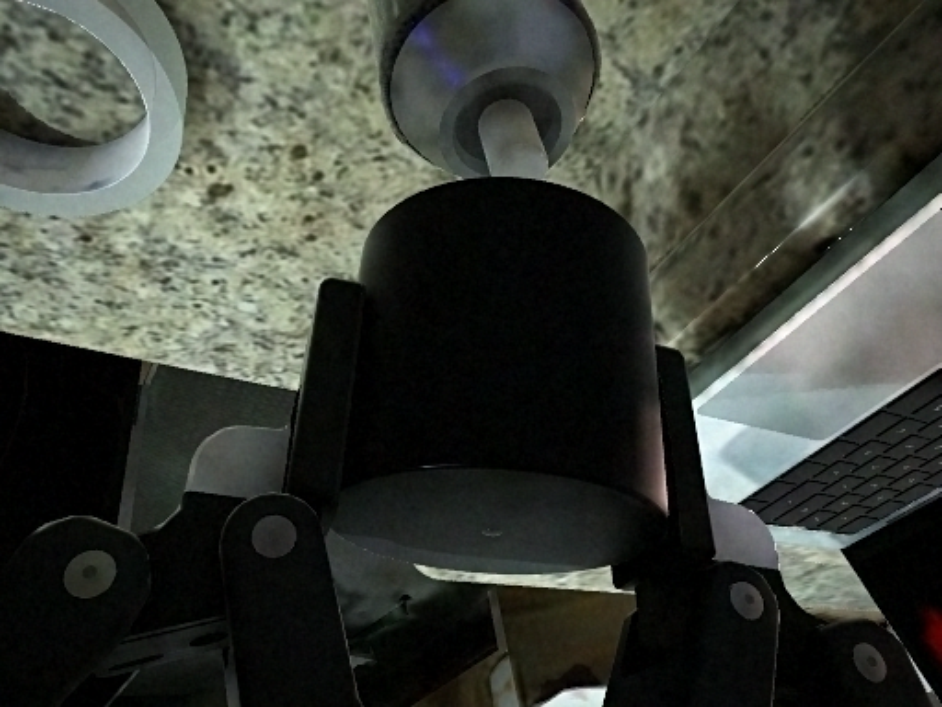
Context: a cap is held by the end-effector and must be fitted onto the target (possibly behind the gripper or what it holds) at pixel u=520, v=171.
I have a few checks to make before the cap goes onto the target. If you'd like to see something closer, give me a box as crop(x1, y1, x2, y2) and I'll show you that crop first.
crop(210, 40, 710, 540)
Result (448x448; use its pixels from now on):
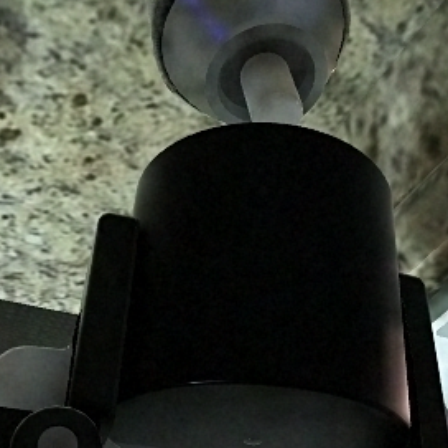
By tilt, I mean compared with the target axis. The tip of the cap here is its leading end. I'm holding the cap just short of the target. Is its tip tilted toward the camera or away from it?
Toward the camera.
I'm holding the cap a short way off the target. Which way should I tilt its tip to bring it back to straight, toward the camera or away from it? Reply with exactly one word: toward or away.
away
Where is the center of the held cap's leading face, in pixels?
(262, 212)
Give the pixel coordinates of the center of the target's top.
(278, 117)
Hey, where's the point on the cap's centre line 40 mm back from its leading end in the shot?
(253, 400)
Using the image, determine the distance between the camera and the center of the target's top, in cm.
15.3 cm
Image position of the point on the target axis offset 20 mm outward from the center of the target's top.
(298, 177)
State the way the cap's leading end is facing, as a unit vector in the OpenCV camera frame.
[0.06, -0.86, 0.51]
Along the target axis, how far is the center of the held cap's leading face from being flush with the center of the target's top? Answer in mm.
27.0 mm
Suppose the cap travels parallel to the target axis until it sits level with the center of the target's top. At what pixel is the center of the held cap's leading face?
(240, 128)
